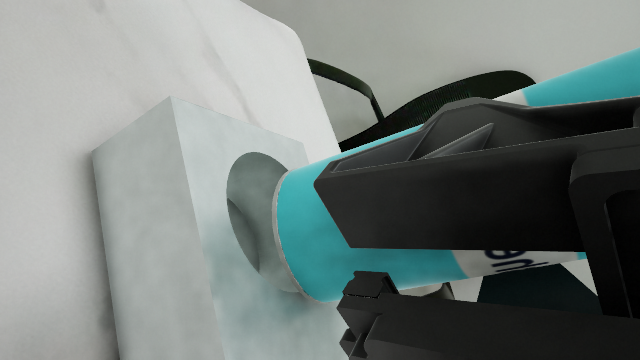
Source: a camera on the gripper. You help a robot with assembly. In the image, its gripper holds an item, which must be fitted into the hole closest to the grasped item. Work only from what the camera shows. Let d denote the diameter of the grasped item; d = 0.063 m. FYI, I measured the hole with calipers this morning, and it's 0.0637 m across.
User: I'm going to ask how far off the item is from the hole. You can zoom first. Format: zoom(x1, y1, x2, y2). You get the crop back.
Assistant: zoom(70, 50, 380, 360)
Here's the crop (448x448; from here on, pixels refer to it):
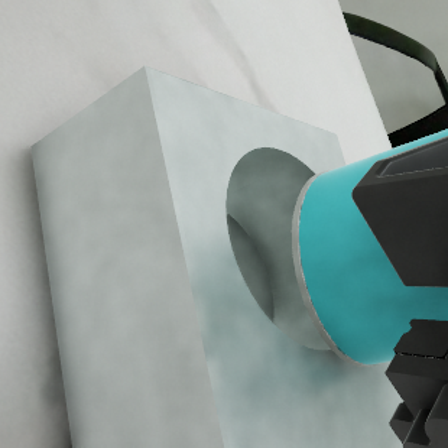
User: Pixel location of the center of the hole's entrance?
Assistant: (303, 243)
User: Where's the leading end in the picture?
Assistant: (351, 265)
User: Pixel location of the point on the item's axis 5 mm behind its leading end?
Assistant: (364, 262)
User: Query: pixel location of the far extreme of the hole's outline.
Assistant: (349, 227)
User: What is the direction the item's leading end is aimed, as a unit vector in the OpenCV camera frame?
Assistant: [-0.85, 0.28, 0.45]
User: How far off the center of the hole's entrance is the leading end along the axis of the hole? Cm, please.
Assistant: 0.38 cm
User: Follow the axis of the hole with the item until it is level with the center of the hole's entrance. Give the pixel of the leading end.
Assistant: (342, 269)
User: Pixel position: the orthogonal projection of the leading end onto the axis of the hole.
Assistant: (312, 239)
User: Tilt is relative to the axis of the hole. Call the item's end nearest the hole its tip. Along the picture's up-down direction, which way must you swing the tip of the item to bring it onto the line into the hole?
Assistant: Downward
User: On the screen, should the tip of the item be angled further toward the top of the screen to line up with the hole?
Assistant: No
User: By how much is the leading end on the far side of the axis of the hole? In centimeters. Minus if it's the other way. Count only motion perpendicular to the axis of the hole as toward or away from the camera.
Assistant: 1.59
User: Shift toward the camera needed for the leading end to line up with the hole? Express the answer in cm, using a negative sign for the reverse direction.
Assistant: 1.59
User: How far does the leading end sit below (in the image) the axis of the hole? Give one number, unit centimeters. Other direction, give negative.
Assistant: 1.20
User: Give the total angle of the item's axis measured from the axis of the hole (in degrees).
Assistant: 6.2 degrees
